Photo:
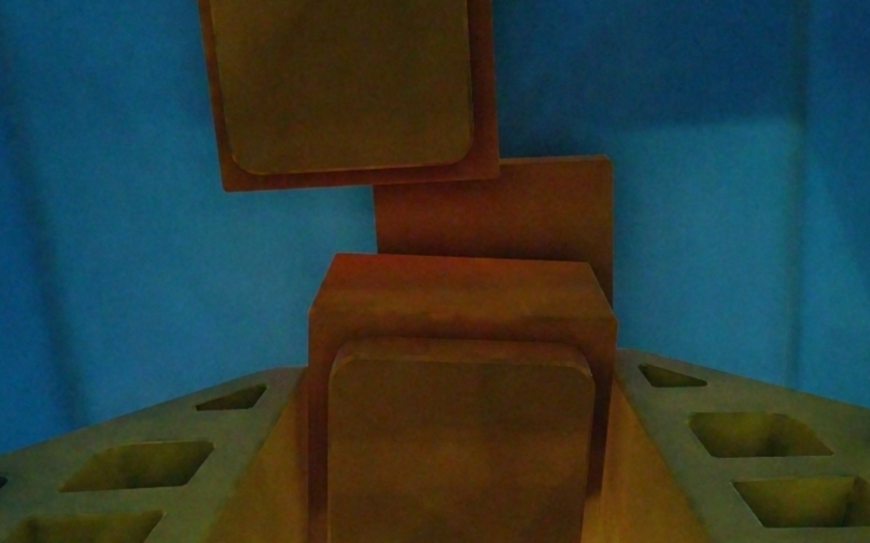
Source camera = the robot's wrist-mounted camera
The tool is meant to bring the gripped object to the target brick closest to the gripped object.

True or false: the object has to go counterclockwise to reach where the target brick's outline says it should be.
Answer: True.

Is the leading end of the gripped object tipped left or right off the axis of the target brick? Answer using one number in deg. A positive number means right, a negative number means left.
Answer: -1

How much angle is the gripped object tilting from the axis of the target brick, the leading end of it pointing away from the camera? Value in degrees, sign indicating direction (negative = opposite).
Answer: 0

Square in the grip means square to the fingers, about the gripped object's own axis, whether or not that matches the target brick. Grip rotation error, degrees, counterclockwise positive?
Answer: -5°

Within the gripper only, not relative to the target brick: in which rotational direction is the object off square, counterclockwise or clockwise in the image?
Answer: Clockwise

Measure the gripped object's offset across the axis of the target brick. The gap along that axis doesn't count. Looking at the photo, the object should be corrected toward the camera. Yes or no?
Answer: No

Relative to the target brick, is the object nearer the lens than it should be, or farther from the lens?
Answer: Nearer
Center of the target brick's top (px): (500, 387)
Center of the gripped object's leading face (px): (457, 374)
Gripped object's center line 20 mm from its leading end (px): (457, 457)
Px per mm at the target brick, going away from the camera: 6.5
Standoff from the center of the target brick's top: 8.6 mm
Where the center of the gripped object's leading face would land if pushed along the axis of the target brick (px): (458, 347)
